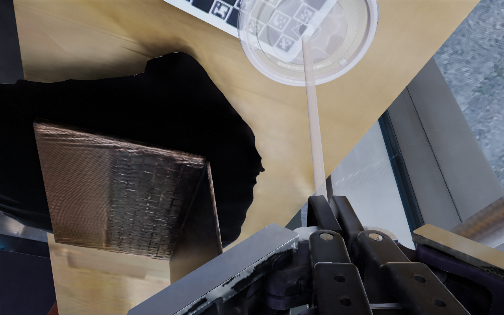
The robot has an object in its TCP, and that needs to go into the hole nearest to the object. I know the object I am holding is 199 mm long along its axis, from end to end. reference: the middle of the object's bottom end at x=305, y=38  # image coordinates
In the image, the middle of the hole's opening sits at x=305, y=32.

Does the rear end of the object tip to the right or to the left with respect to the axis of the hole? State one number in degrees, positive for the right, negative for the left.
-1
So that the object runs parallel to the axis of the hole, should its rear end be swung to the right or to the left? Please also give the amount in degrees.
right, 1°
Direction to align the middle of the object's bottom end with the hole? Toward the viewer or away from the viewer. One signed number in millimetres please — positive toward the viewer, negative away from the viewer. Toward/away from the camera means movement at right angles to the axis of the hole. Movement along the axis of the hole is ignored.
-2.9
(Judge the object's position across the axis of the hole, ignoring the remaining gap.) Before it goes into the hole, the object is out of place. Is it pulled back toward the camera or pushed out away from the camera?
Pulled back
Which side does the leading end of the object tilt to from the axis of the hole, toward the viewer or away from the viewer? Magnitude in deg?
toward, 8°
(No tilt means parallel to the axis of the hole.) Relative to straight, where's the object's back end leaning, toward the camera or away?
It's leaning away from the camera.
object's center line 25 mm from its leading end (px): x=308, y=62
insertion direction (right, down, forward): [0.03, -0.75, 0.67]
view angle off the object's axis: 39°
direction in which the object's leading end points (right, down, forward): [0.02, -0.84, 0.55]
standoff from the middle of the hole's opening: 13.4 mm
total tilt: 9°
